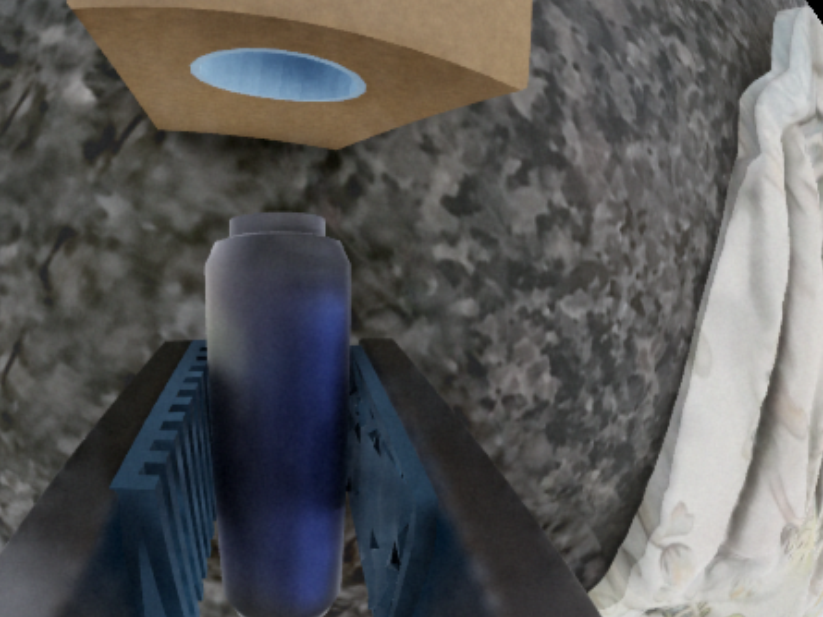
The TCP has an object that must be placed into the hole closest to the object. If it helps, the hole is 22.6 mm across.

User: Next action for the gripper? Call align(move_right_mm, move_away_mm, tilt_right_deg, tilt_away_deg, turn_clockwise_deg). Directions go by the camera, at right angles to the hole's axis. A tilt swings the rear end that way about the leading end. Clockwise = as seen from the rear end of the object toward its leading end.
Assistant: align(-2.7, -0.5, -7, 10, 0)

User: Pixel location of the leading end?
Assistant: (277, 220)

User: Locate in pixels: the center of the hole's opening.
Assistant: (277, 78)

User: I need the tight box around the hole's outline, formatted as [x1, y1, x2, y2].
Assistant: [199, 52, 356, 99]

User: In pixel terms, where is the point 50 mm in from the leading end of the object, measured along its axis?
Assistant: (280, 531)

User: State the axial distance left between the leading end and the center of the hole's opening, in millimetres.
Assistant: 22 mm

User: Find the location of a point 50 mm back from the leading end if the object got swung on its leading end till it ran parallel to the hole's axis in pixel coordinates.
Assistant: (245, 502)

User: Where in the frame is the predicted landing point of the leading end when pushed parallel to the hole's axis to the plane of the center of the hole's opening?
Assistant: (296, 81)
